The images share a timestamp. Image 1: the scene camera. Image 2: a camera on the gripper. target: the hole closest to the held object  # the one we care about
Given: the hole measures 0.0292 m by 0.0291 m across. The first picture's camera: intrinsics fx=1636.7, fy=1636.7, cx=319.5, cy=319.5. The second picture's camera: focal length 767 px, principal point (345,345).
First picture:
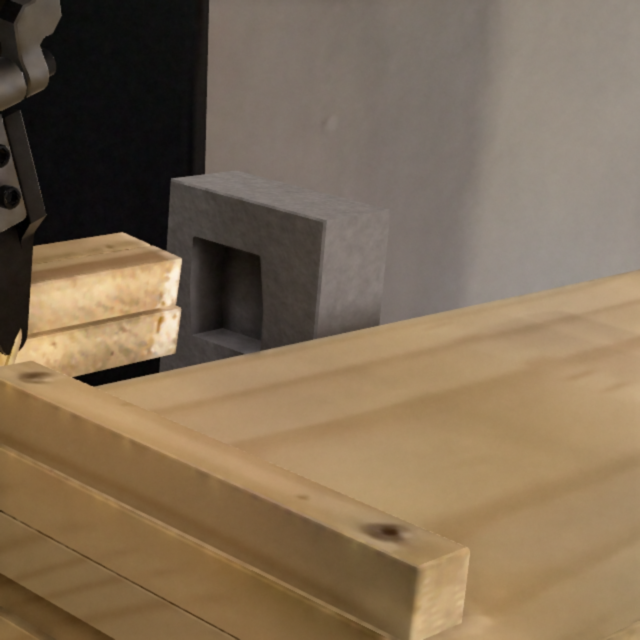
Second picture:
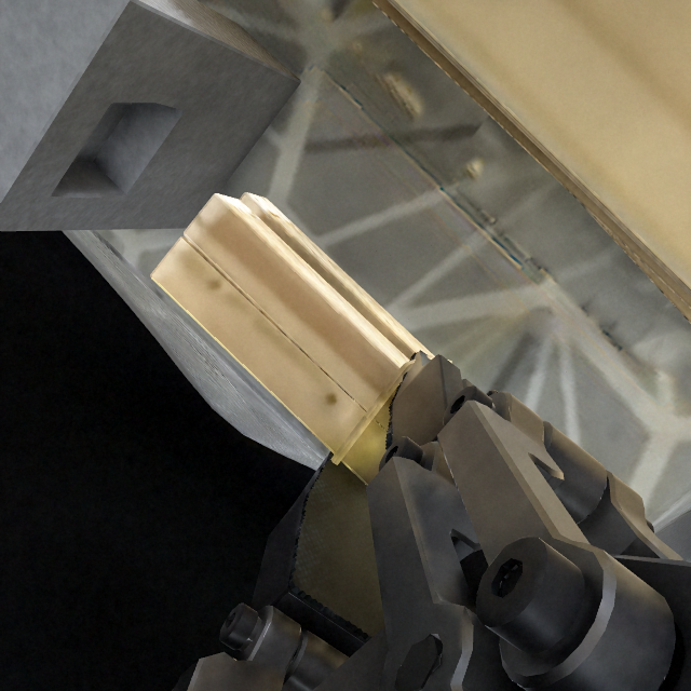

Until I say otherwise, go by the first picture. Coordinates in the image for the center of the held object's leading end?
(150,291)

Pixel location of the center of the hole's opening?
(226,296)

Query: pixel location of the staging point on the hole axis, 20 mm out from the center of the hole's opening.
(175,307)

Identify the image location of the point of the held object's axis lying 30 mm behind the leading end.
(63,308)

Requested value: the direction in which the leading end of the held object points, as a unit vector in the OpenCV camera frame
[0.65, -0.15, 0.74]

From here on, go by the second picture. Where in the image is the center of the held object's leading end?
(208,233)

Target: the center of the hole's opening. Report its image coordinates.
(120,151)

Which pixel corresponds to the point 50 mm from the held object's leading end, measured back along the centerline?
(369,385)

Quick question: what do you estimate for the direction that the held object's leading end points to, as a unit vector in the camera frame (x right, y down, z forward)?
[-0.72, -0.68, 0.12]

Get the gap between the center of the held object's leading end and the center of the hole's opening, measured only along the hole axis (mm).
32 mm

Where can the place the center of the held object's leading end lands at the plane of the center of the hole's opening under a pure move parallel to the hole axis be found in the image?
(110,139)

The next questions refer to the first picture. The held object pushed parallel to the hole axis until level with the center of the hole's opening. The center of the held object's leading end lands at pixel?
(234,275)

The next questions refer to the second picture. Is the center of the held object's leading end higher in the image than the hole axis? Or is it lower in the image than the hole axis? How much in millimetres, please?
0 mm

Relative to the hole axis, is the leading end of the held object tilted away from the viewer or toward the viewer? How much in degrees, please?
0°

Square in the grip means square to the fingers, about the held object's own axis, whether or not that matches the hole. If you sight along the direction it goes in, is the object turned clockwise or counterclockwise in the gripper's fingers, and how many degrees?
Clockwise, 7 degrees

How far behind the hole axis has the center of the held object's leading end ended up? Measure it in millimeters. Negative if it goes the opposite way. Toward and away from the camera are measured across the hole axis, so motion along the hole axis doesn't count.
-7

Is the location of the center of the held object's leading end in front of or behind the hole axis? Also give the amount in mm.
In front, 7 mm

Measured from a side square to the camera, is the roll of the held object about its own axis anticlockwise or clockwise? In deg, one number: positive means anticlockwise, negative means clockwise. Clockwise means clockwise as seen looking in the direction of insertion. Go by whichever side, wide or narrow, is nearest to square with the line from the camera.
14

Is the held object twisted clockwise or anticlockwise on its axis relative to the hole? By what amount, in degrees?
Clockwise, 5°
